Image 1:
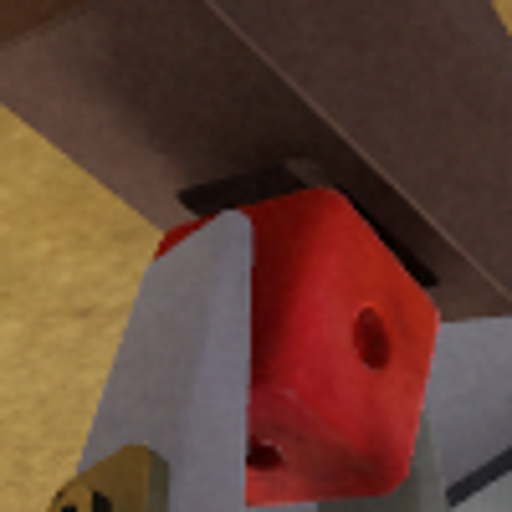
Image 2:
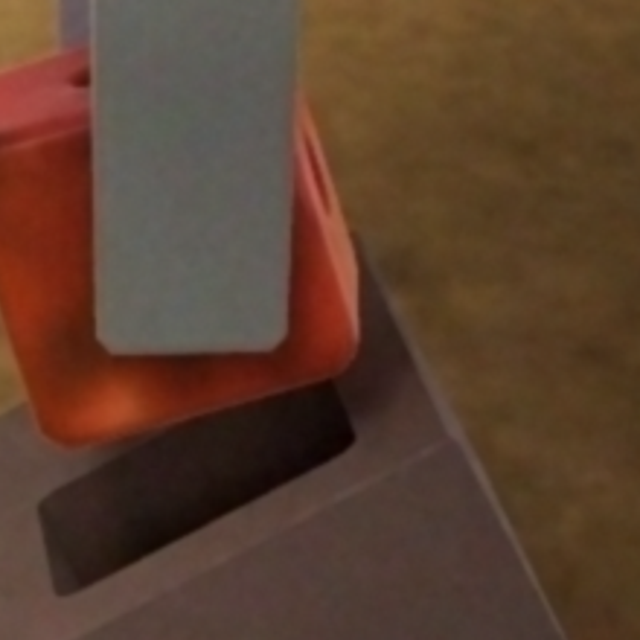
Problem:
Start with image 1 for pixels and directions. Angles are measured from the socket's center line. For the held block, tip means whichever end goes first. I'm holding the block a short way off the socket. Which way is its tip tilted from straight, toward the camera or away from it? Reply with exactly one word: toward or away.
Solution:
away
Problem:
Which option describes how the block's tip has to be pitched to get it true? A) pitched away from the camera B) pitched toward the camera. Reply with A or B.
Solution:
B
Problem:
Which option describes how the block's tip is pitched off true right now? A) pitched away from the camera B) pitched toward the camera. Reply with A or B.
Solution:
A
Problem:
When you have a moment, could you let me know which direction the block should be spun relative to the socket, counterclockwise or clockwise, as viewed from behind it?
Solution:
Counterclockwise
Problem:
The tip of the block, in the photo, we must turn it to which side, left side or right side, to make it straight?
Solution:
right
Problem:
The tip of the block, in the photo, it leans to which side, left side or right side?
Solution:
left
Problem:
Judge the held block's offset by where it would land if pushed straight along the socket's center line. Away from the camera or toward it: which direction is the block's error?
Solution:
Toward the camera.
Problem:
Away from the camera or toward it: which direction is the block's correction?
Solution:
Away from the camera.
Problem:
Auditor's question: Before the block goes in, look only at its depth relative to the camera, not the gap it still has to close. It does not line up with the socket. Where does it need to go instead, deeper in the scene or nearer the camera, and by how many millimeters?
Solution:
Deeper in the scene, 6.8 mm
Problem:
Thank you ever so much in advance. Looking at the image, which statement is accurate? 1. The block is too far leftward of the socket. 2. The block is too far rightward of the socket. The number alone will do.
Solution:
2
